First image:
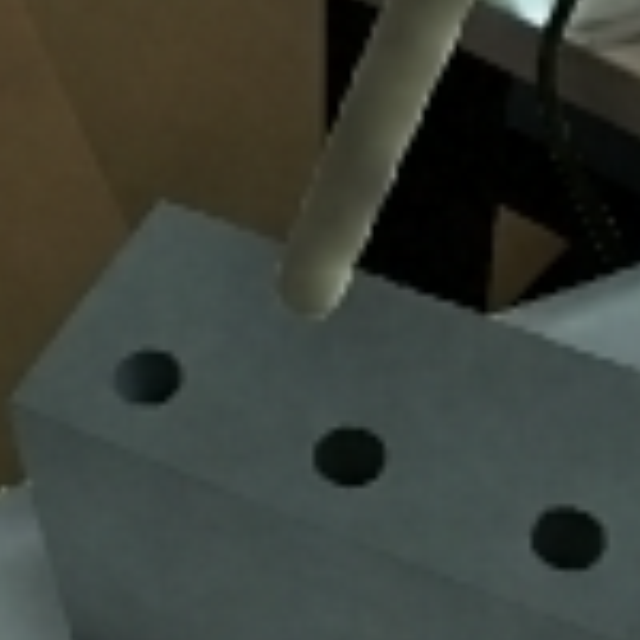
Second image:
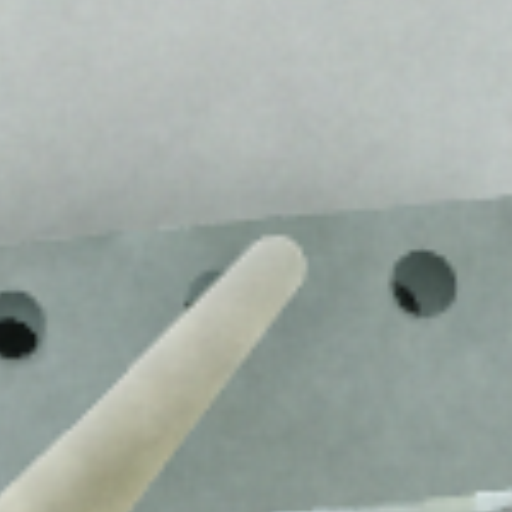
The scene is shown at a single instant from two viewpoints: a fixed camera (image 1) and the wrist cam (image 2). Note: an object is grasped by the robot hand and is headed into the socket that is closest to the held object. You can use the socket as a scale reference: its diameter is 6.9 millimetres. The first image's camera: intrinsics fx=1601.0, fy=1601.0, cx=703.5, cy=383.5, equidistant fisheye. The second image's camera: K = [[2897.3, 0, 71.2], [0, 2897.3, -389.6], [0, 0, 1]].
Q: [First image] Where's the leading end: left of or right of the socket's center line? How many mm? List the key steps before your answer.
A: Leading end at [301, 300], socket at [350, 456]
Gap along the axis ≈ 20.3 mm
Pushed straight in, it lands at [305, 448]
Its miss has a component of 44.5 px left
Scale that way ≈ 10.8 px/mm
Offset = 44.5 / 10.8 = 4.1 mm
So: Left, 4.1 mm
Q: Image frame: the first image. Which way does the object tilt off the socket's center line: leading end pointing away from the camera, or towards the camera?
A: Towards
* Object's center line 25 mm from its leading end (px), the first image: [402, 61]
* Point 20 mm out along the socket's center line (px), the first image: [351, 312]
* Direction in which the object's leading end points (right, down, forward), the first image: [-0.44, 0.67, 0.60]
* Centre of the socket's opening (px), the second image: [218, 303]
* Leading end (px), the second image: [277, 264]
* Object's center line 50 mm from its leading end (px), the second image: [213, 333]
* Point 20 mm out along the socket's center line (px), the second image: [236, 279]
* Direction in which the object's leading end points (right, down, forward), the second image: [0.17, 0.11, 0.98]
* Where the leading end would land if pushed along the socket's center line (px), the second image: [257, 290]
